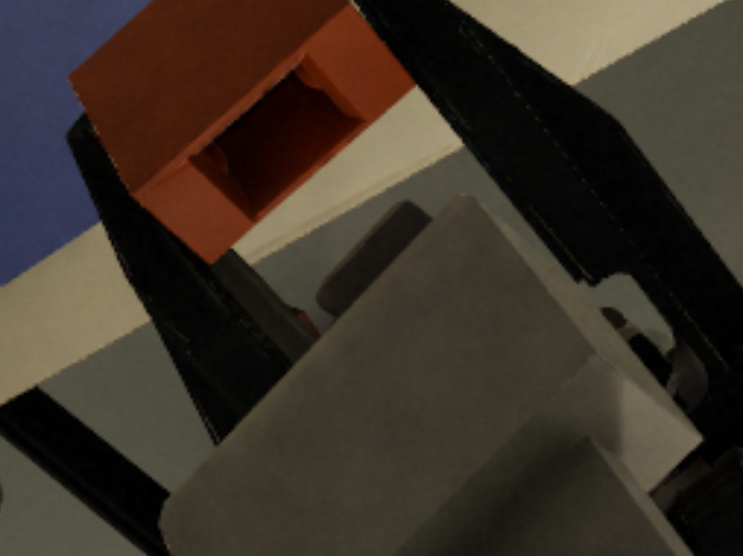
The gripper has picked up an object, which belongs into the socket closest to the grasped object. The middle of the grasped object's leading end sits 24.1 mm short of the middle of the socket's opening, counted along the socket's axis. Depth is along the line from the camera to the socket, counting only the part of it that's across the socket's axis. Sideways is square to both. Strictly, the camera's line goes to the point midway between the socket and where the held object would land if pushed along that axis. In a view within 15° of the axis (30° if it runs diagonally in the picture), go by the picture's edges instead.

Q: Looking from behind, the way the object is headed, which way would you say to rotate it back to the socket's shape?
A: Clockwise.

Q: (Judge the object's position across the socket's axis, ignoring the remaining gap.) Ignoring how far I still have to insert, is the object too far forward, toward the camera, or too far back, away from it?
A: It's too far back.

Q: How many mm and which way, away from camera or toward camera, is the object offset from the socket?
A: 1.6 mm away from the camera.

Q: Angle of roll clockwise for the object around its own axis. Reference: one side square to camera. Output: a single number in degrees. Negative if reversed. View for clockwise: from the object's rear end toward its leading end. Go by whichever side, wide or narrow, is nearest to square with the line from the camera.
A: -15

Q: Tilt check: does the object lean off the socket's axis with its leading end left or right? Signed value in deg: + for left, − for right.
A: 0

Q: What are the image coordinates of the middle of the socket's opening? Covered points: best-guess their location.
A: [278, 138]

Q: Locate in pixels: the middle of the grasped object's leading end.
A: [375, 252]

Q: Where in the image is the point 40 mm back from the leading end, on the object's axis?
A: [542, 495]

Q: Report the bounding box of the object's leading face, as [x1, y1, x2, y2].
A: [313, 192, 436, 309]

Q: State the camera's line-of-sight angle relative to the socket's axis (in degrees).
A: 34°

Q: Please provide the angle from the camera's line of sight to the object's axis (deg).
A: 39°

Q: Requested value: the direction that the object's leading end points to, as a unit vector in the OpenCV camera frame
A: [-0.44, -0.64, 0.63]

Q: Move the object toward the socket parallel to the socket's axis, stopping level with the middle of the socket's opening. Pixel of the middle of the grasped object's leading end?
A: [299, 138]

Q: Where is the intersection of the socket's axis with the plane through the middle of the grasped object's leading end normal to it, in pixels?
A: [352, 252]

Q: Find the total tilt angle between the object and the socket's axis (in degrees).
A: 1°

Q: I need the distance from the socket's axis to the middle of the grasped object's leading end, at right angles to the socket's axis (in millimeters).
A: 2.5 mm
